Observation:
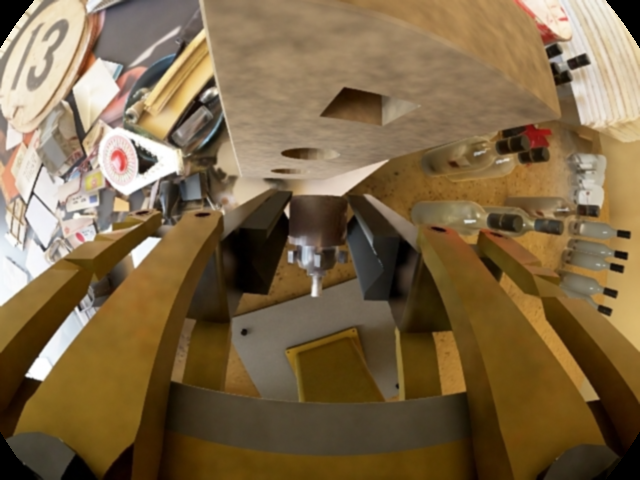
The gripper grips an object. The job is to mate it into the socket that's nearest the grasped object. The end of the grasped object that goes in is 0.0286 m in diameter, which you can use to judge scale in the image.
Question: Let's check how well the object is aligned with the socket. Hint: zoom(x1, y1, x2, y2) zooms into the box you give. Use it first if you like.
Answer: zoom(180, 110, 390, 320)
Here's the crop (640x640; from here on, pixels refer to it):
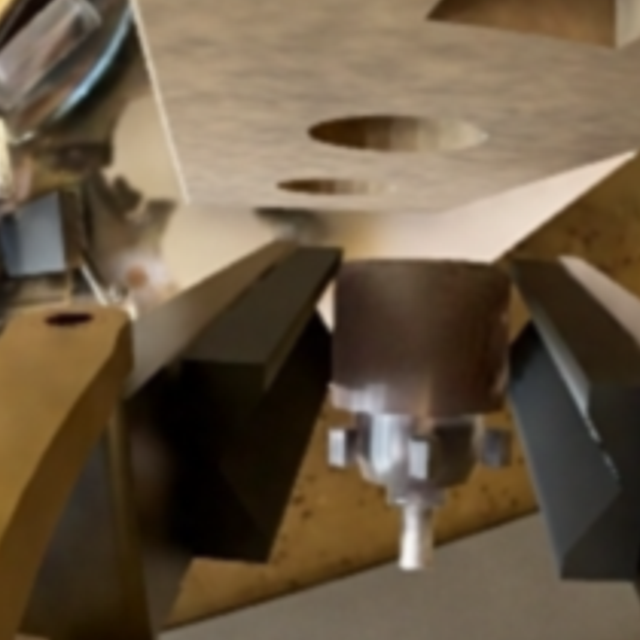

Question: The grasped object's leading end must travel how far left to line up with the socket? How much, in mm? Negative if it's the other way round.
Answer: 4.9

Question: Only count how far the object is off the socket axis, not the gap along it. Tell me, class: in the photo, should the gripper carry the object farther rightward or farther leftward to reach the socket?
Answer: It should carry it farther leftward.

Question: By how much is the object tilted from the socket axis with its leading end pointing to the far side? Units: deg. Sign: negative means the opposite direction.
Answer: 1

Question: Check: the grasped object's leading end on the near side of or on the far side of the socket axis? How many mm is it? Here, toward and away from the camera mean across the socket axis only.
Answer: Unclear from this view: probably between 7.0 mm to the near side and 4.0 mm to the far side. A closer look or another angle would help.

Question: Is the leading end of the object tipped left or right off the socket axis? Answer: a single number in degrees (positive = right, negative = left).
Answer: 0
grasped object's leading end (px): (423, 263)
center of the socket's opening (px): (396, 135)
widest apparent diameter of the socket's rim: 179 px
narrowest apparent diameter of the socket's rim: 36 px
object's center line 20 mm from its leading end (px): (420, 385)
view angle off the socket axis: 78°
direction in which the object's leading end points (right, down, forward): [0.02, -0.99, -0.10]
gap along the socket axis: 21.4 mm
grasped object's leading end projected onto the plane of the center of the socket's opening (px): (426, 135)
